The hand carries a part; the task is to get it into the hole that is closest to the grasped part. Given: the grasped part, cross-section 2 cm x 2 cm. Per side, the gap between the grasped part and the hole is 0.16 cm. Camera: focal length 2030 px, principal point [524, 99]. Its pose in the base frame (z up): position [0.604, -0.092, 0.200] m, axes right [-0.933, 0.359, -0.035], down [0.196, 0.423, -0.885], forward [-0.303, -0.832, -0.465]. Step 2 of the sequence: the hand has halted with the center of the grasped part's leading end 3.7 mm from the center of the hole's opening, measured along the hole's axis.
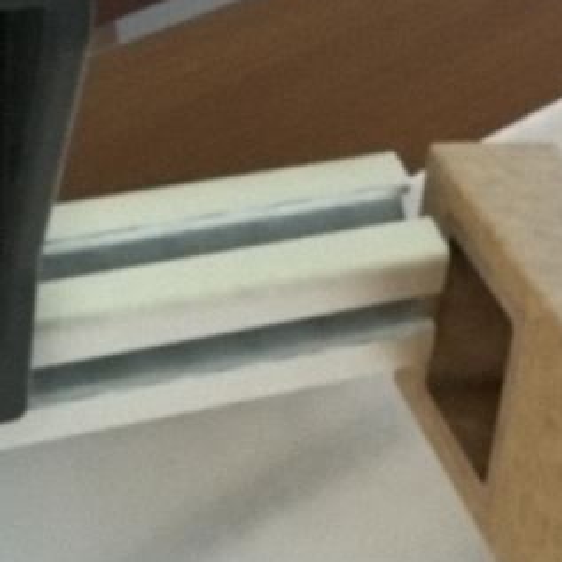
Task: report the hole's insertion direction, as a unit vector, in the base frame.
[-0.98, 0.00, -0.21]
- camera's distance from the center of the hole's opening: 25.4 cm
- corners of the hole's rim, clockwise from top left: [450, 230], [515, 324], [485, 489], [424, 386]
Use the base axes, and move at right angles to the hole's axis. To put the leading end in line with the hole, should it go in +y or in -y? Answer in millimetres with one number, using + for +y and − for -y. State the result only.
+14.2
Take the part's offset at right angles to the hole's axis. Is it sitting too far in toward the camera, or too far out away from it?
Too far out away from it
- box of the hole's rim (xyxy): [424, 230, 515, 489]
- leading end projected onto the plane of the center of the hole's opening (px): [437, 256]
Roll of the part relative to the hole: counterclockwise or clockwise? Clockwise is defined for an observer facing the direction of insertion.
clockwise
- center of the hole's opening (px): [467, 357]
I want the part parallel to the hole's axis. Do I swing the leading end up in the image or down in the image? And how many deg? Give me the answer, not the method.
down, 7°
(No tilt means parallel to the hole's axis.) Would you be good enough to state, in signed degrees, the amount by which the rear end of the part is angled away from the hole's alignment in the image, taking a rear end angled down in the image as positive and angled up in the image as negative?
+7°
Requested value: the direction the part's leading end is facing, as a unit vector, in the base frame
[-0.99, -0.07, -0.10]
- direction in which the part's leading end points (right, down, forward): [0.90, -0.14, 0.41]
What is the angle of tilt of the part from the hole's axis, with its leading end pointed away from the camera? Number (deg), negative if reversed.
0
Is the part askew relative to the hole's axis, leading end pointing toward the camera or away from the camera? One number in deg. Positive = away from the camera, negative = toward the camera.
0
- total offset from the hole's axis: 15.6 mm
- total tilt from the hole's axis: 7°
